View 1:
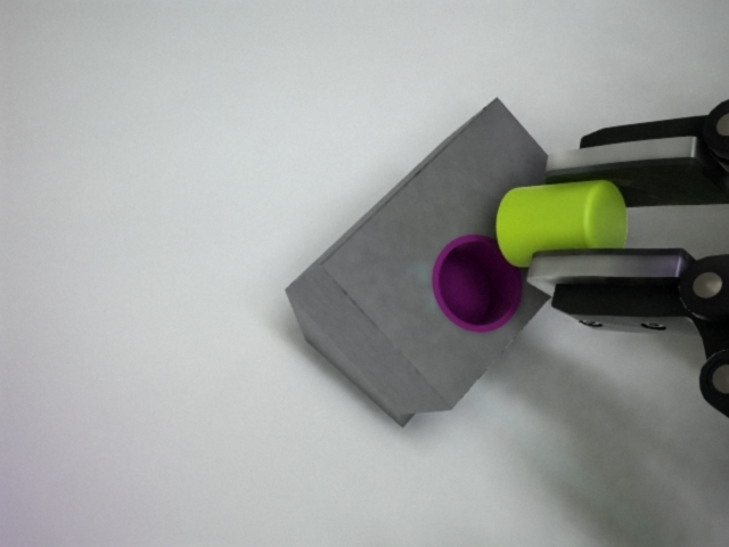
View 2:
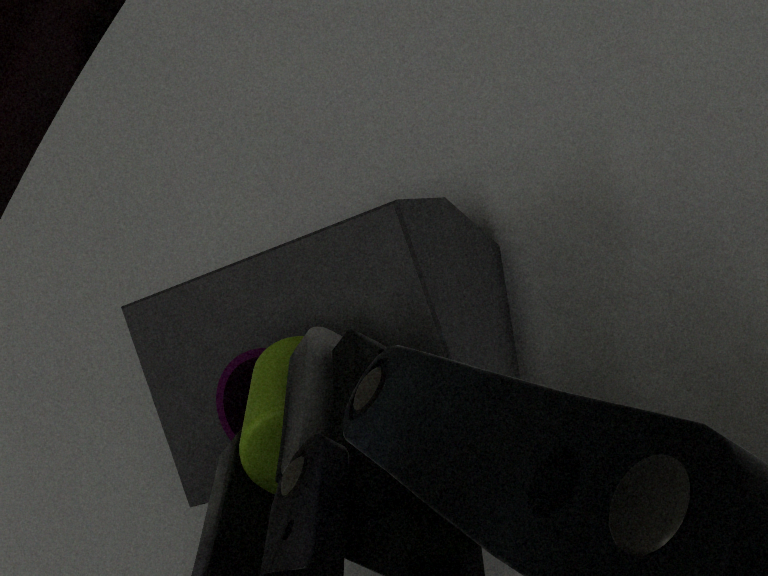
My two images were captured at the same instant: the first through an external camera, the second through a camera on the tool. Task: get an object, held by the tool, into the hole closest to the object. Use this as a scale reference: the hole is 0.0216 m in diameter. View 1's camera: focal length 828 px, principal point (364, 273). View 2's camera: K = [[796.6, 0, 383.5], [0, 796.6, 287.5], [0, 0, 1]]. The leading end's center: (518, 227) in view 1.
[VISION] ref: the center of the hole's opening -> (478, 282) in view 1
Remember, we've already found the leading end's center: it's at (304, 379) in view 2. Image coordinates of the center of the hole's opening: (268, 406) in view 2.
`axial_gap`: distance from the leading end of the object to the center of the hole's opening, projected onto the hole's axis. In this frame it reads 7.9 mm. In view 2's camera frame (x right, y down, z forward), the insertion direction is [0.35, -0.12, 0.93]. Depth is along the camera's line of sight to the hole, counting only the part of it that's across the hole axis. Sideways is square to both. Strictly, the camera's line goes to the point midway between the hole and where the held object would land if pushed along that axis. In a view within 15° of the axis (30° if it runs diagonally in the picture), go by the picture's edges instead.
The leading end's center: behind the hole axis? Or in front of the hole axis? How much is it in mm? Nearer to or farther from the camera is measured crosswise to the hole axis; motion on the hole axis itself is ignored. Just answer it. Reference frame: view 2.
14.9 mm in front

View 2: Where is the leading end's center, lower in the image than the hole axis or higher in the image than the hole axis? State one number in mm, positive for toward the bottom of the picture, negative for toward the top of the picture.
-1.5

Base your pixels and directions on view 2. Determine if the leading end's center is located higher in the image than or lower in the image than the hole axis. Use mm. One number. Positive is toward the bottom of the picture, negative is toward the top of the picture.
-1.5
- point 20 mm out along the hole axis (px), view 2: (216, 433)
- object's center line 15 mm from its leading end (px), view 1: (572, 225)

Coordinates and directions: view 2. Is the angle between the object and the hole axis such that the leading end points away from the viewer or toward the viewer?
away

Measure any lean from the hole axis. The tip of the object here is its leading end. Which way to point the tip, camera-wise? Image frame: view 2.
Toward the camera.
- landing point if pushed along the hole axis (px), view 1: (503, 234)
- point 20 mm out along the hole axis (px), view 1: (517, 267)
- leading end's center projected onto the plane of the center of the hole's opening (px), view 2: (321, 370)

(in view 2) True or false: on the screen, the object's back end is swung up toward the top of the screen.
False

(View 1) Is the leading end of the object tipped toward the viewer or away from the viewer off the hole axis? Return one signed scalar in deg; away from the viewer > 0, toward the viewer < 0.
-21.6

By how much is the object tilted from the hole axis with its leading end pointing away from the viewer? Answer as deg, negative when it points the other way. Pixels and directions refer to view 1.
-21.6
